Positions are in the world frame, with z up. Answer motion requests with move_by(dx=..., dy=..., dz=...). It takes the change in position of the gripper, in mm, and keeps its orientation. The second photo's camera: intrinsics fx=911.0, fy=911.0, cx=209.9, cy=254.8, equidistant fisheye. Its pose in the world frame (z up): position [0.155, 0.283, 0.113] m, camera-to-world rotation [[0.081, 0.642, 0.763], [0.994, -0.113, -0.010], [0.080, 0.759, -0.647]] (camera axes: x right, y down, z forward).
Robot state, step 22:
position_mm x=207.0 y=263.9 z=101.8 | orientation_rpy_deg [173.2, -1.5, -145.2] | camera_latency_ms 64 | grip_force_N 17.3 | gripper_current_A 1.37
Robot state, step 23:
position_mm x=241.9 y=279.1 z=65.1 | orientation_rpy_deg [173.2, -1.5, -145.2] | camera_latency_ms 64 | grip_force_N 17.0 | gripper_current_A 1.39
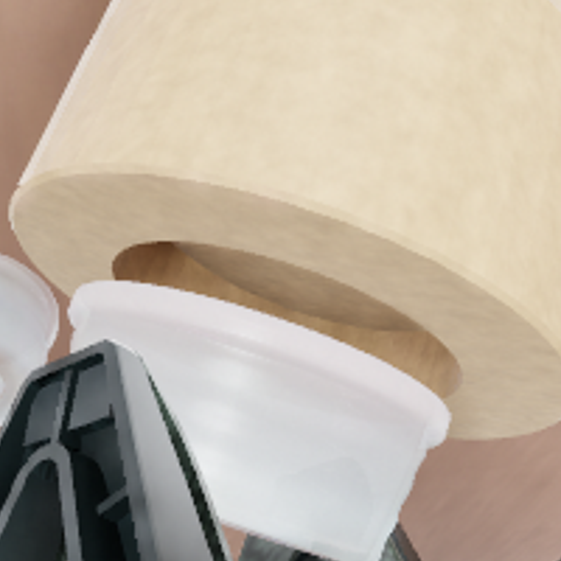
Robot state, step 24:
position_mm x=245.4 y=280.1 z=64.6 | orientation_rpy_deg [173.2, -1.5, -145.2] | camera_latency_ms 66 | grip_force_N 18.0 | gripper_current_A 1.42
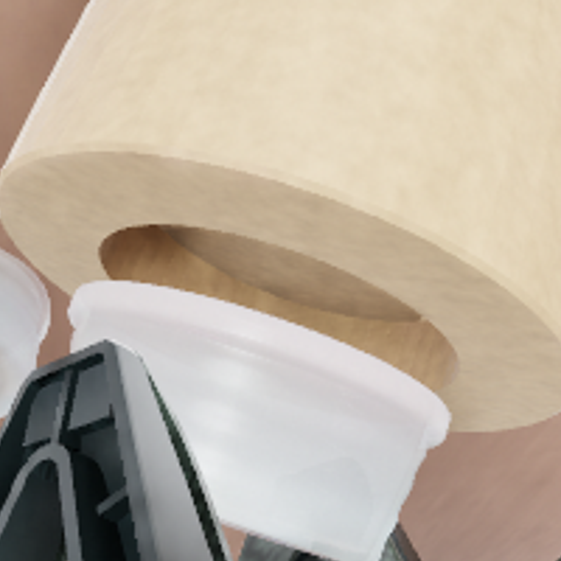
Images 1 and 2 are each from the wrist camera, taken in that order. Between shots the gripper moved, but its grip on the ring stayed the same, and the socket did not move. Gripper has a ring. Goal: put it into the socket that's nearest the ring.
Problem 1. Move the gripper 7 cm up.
move_by(dx=0.0, dy=0.0, dz=70.0)
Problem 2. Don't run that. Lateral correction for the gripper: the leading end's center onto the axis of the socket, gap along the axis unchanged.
move_by(dx=4.3, dy=-0.4, dz=-1.5)
